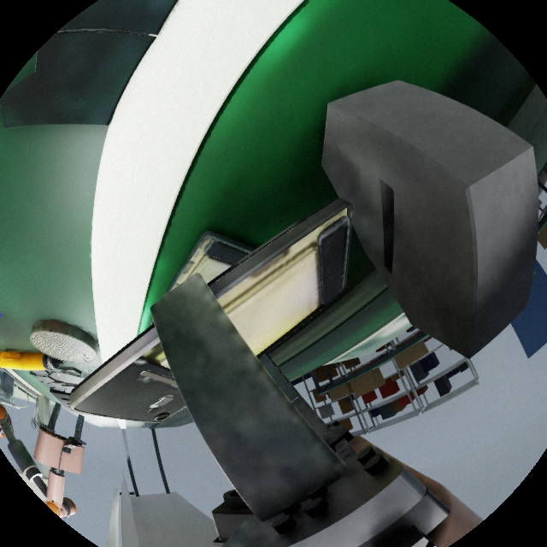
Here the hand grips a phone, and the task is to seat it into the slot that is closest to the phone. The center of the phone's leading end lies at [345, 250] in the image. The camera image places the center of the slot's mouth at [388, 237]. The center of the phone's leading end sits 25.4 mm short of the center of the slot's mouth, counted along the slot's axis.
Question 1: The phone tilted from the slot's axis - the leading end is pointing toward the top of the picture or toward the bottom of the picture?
up
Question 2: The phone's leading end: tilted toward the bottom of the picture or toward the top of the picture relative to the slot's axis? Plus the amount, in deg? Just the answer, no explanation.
9 degrees up
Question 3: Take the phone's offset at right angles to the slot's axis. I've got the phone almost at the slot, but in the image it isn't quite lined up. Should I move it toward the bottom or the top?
bottom
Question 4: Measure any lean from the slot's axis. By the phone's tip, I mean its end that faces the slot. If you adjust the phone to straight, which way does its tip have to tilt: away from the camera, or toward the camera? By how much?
Toward the camera, 22 degrees
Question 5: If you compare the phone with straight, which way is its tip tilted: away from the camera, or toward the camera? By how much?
Away from the camera, 22 degrees
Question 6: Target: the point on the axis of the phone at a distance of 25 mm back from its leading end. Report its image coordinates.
[313, 275]
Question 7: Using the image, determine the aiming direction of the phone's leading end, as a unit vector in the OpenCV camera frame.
[0.79, -0.58, 0.20]
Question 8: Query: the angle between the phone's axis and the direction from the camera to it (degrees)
60
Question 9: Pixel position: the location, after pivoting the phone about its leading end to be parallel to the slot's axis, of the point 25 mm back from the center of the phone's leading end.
[307, 271]
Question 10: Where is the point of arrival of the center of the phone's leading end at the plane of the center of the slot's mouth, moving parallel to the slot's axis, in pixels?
[381, 230]
